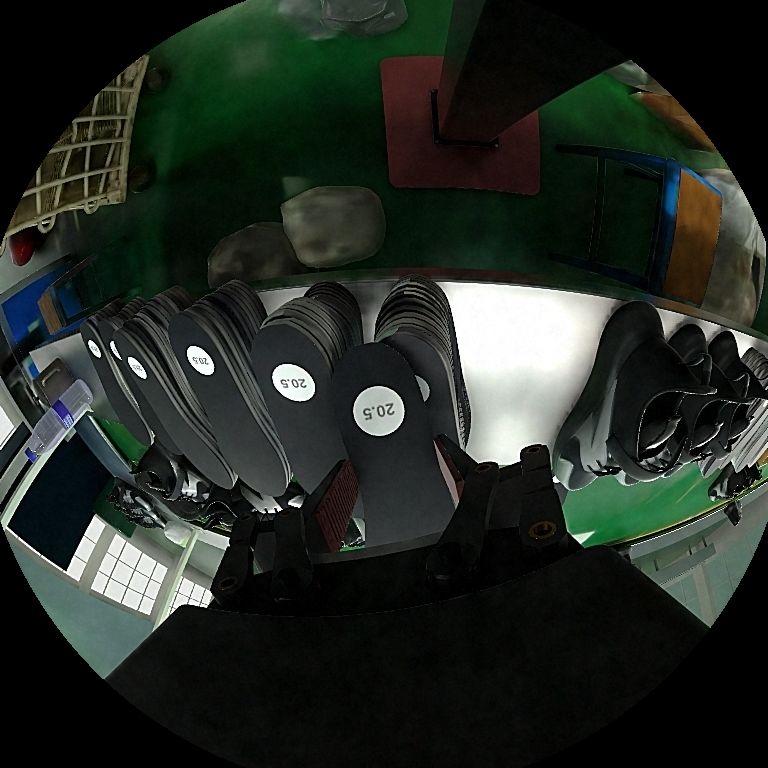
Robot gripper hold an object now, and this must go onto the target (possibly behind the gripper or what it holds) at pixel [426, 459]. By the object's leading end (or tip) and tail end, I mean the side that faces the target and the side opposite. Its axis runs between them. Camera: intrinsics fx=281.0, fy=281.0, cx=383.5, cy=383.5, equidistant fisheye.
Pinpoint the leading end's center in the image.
[409, 507]
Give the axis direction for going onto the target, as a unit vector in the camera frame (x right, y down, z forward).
[0.12, -0.61, 0.79]
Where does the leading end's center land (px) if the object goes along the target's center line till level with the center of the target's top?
[412, 453]
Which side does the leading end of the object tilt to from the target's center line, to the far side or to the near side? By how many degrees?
Far side, 27°
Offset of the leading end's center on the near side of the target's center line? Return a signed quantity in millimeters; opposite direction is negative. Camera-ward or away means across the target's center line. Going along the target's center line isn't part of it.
+7.3
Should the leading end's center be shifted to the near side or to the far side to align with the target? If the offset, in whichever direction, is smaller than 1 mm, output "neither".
Far side
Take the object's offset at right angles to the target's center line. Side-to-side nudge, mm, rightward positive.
10.9 mm
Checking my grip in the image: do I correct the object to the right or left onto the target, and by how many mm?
Right, 10.9 mm
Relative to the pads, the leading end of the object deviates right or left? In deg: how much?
Can't tell exactly from this view: probably between 31° left and 5° right. A closer look or another angle would help.
